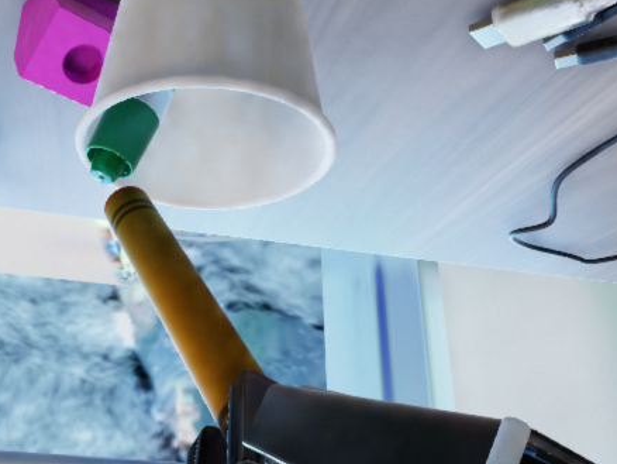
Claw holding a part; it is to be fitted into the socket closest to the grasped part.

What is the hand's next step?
Swing the part's back end 4.9 deg left and 2.0 deg away from the camera, pivoting on its leading end. Move the part 0.0070 m right. Then guide it straight in.
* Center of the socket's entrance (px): x=83, y=64
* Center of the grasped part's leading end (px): x=125, y=205
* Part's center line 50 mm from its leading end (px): x=181, y=298
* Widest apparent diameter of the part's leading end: 47 px
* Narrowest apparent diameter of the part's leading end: 37 px
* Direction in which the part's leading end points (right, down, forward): [-0.37, -0.54, 0.76]
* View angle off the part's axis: 37.8 deg
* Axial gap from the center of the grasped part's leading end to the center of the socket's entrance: 0.1018 m
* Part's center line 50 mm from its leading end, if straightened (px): x=169, y=309
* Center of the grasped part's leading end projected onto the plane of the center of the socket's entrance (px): x=69, y=71
